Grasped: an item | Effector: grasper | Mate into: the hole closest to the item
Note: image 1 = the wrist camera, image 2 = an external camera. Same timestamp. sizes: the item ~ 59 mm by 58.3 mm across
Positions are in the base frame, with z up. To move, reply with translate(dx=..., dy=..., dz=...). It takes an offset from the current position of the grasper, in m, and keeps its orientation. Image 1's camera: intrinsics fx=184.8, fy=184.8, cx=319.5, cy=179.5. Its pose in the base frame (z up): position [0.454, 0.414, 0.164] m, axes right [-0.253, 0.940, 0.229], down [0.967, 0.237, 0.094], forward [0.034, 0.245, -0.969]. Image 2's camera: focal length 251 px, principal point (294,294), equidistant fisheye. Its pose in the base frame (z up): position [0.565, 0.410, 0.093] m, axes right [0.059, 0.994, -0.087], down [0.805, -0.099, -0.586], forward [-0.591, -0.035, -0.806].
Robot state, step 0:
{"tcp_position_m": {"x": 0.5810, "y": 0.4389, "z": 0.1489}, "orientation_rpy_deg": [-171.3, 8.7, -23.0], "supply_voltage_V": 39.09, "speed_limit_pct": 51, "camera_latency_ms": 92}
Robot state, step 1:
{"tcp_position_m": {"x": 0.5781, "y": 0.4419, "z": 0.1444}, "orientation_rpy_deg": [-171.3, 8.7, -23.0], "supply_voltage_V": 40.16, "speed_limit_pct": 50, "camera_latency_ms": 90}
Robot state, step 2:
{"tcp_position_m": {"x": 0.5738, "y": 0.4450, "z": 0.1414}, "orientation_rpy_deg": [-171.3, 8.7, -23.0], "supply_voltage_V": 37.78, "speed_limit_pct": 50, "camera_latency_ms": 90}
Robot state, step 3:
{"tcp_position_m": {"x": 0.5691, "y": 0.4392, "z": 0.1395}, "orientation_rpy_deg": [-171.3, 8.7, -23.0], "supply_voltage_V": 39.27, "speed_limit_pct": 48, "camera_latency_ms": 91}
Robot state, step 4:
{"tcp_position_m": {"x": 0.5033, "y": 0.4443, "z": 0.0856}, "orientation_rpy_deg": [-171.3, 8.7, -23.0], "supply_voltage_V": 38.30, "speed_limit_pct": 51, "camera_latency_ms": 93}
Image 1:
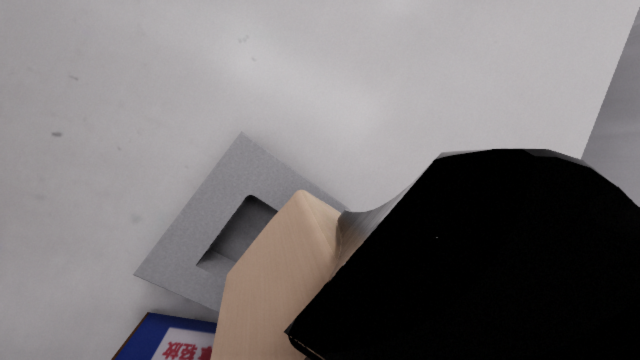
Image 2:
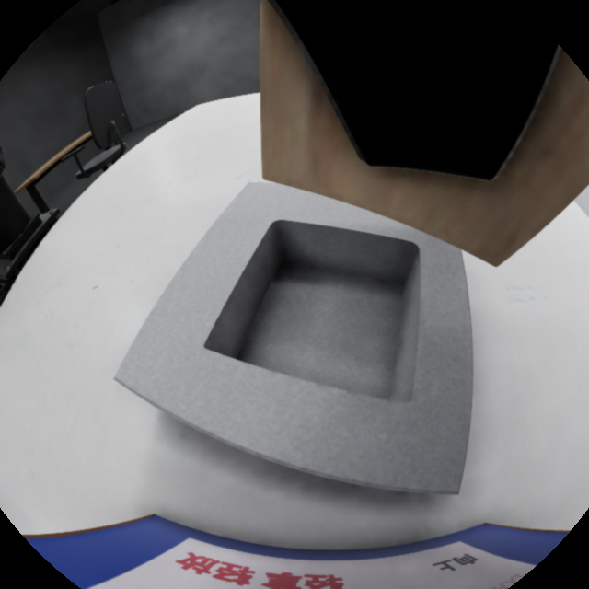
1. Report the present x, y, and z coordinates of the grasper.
{"x": 0.5033, "y": 0.4443, "z": 0.0856}

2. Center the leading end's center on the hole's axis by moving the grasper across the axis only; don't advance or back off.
translate(dx=0.0191, dy=-0.0236, dz=0.0000)

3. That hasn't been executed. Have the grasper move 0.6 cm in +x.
translate(dx=0.0060, dy=0.0000, dz=0.0000)
